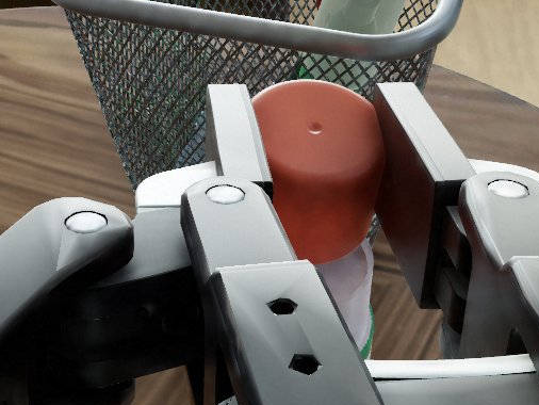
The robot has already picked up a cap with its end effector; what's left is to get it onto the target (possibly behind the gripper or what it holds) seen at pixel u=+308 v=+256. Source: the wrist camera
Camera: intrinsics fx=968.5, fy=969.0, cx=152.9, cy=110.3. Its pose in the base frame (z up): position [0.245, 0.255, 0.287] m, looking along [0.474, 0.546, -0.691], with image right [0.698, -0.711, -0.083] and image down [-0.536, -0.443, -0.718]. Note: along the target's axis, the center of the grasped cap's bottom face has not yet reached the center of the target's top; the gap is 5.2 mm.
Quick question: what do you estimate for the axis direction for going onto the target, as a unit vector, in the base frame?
[0.00, 0.00, -1.00]
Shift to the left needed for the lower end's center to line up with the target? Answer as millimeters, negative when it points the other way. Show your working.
Lower end at (299, 207), target at (308, 256)
Gap along the axis ≈ 5.2 mm
Pushed straight on, it lands at (299, 225)
Its miss has a component of 11.0 px to the left
Scale that way ≈ 5.44 px/mm
Offset = 11.0 / 5.44 = 2.0 mm
=> -2.0
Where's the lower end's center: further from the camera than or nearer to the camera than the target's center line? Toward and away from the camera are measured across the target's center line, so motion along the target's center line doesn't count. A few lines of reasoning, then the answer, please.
Lower end at (299, 207), target at (308, 256)
Gap along the axis ≈ 5.2 mm
Pushed straight on, it lands at (299, 225)
Its miss has a component of 30.4 px further from the camera
Scale that way ≈ 4.25 px/mm
Offset = 30.4 / 4.25 = 7.2 mm
=> further
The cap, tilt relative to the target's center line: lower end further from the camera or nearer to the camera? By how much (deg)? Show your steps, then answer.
If it were straight, the cap would be seen about 40° from end-on
It's seen about 40° from end-on
Its back end leans 40 - 40 = 0°
=> 0°
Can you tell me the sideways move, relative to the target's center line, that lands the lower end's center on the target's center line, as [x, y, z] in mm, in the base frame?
[-4.6, -5.9, 0.0]
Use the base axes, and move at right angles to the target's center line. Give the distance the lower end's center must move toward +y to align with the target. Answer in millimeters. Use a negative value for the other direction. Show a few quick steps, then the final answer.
Move to the right ≈ 2.0 mm, along [0.59, -0.81, 0.00]
Move further from the camera ≈ -7.2 mm, along [0.81, 0.59, 0.00]
y: 2.0 × -0.81 + -7.2 × 0.59 = -5.9 mm
=> -5.9
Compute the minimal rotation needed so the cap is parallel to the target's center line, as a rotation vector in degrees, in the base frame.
[-5, -3, 0]
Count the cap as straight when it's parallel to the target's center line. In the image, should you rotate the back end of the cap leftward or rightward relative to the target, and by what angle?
Leftward, 6°
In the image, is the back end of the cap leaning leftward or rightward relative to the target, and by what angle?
Rightward, 6°
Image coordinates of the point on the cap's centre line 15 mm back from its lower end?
(309, 153)
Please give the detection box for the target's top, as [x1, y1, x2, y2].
[245, 208, 373, 310]
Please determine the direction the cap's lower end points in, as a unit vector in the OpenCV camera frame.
[-0.01, 0.70, 0.71]
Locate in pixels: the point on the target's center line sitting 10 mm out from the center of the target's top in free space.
(310, 221)
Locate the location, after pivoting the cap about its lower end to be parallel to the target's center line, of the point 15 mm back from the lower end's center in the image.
(301, 152)
